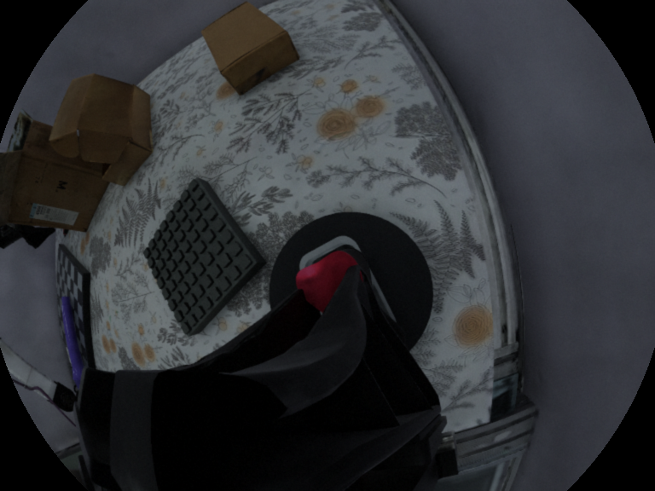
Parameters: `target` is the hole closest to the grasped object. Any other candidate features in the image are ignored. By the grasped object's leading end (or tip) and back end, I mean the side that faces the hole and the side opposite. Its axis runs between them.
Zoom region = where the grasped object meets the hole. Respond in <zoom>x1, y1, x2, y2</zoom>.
<zoom>240, 170, 450, 380</zoom>
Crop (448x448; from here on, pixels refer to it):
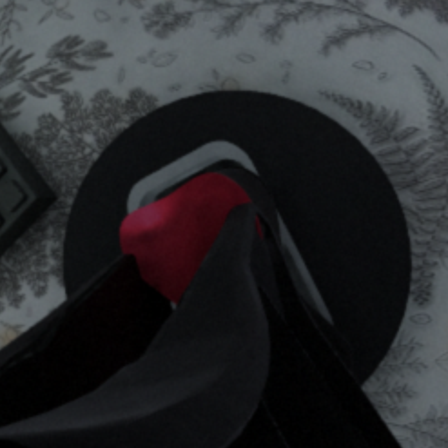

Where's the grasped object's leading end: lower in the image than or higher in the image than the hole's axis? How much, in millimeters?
4.8 mm lower

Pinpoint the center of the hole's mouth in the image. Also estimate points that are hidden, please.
(229, 271)

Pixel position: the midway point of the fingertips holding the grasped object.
(178, 221)

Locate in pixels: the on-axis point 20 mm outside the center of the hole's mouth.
(220, 281)

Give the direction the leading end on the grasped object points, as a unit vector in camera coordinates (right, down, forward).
[0.26, -0.02, 0.97]

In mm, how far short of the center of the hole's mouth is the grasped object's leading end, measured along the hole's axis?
Can't tell exactly when looking along the axis: probably 16 to 35 mm. A look from the side would settle it.

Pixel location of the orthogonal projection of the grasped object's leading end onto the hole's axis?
(216, 285)

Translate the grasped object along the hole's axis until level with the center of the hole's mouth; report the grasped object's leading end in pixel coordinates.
(255, 285)
